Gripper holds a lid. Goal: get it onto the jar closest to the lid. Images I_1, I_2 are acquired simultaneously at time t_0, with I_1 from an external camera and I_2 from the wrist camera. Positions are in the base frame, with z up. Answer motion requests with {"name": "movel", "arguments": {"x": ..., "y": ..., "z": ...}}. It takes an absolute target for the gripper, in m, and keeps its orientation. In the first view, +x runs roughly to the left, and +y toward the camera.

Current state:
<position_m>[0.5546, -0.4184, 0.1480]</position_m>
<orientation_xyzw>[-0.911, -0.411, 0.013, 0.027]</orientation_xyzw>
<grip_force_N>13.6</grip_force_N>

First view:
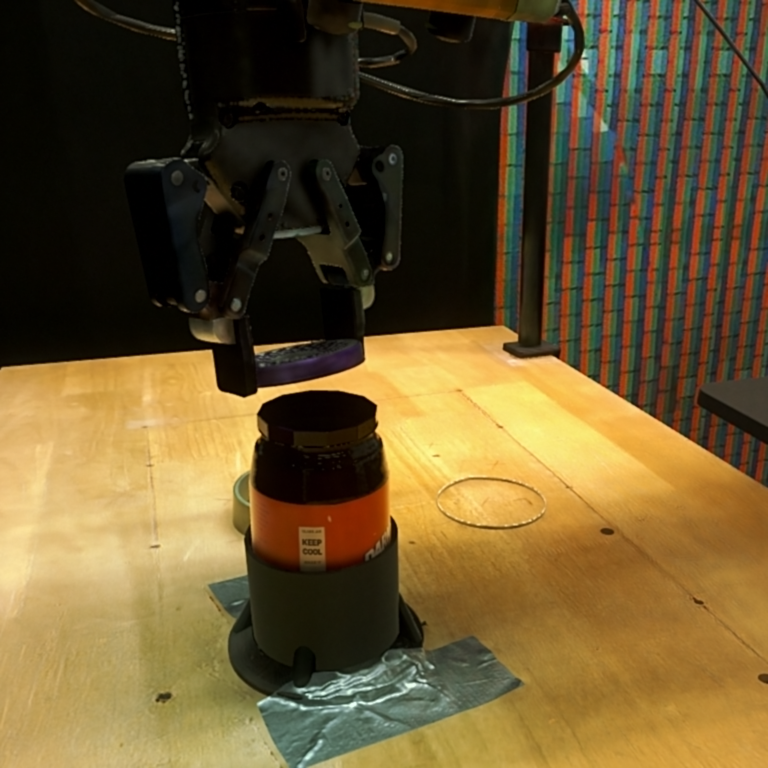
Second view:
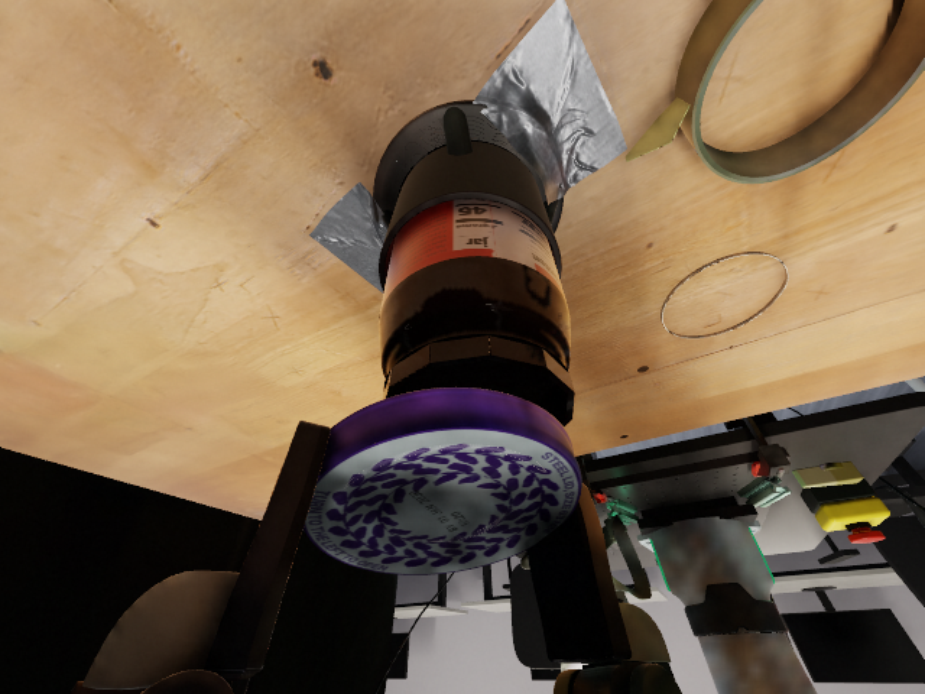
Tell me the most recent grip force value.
13.6 N
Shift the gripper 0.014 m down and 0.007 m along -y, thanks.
{"name": "movel", "arguments": {"x": 0.5546, "y": -0.4254, "z": 0.1340}}
